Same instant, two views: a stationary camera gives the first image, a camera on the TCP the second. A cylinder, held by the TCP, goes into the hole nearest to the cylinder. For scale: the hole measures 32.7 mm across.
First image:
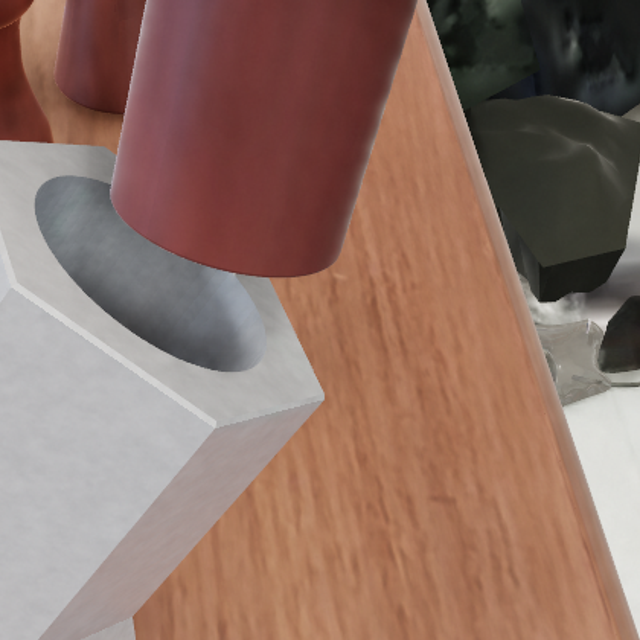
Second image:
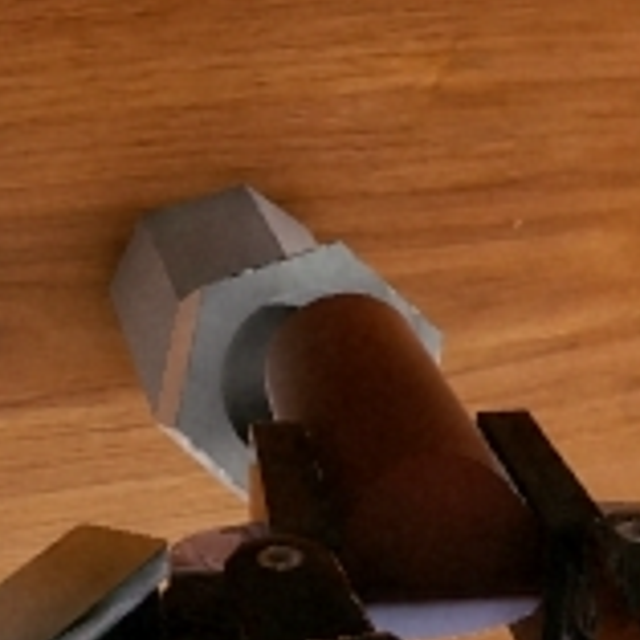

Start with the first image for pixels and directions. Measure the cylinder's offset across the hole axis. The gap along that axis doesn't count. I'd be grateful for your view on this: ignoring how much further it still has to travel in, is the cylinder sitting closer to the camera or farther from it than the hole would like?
closer
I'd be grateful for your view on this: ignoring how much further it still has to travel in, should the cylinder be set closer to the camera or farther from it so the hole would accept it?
farther
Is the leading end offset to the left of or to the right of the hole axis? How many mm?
Right, 3.0 mm
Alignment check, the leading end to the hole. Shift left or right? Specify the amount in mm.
Left, 3.0 mm
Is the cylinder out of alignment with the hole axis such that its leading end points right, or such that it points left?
Right
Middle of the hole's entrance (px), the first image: (155, 271)
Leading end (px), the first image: (226, 220)
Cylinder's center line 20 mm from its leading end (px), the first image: (269, 46)
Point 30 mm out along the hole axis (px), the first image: (307, 67)
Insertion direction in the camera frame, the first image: [-0.60, 0.62, 0.51]
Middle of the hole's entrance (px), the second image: (312, 382)
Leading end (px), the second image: (343, 368)
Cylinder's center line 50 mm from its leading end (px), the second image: (402, 502)
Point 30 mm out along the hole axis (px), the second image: (351, 380)
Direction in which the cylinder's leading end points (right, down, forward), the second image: [0.01, -0.25, 0.97]
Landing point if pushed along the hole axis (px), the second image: (328, 369)
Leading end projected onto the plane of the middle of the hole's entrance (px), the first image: (171, 294)
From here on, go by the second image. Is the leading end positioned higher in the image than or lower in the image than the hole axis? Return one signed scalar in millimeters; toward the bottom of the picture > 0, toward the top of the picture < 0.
-2.2
